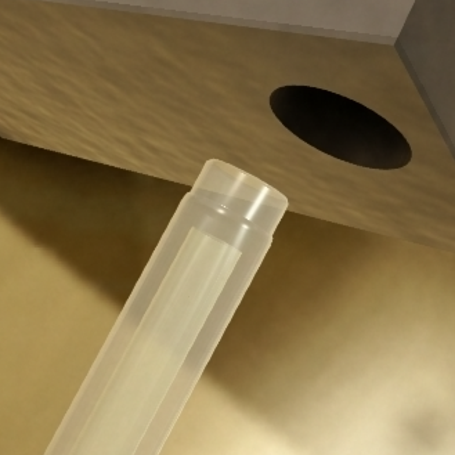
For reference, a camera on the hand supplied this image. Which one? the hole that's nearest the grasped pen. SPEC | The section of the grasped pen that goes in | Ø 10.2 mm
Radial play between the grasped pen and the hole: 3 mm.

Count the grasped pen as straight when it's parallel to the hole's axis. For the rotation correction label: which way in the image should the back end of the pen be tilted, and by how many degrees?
Right, 2.4°
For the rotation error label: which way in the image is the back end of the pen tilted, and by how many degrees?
Left, 2.4°
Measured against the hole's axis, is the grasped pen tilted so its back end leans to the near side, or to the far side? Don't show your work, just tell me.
far side
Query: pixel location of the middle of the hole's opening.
[339, 129]
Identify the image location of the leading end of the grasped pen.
[249, 179]
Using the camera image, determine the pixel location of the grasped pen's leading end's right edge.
[290, 201]
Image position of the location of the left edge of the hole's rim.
[269, 96]
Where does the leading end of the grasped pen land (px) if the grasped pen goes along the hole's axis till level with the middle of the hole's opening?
[287, 102]
